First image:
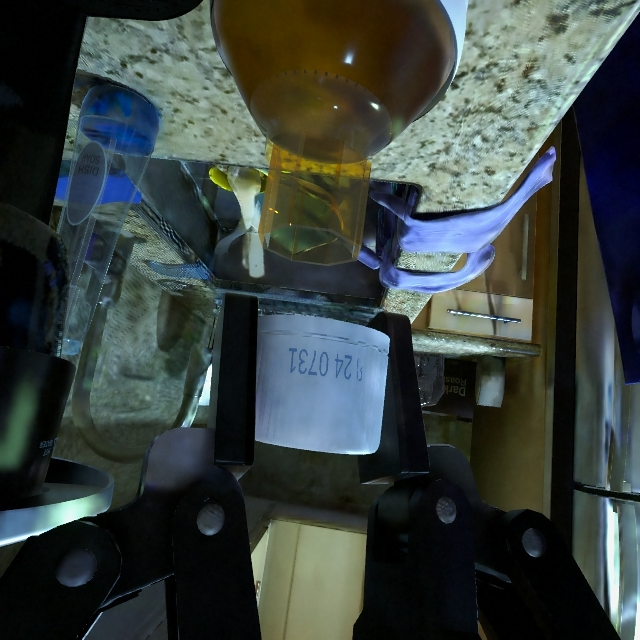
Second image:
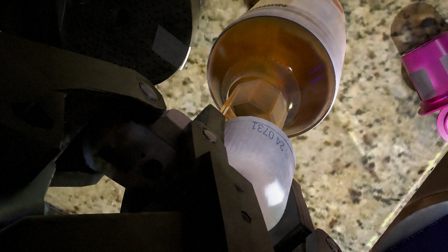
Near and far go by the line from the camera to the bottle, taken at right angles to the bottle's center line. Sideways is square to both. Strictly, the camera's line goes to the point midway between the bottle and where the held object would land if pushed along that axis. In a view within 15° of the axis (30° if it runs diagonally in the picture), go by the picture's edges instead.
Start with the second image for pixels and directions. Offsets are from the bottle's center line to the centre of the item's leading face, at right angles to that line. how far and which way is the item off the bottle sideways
5.9 mm right
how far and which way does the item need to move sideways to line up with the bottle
5.9 mm left
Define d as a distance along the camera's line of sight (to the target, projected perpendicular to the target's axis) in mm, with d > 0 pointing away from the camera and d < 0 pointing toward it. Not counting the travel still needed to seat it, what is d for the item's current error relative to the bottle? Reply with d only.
-2.6
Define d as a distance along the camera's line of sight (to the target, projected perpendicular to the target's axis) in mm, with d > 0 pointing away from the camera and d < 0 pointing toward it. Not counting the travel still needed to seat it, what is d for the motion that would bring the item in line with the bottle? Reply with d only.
2.6
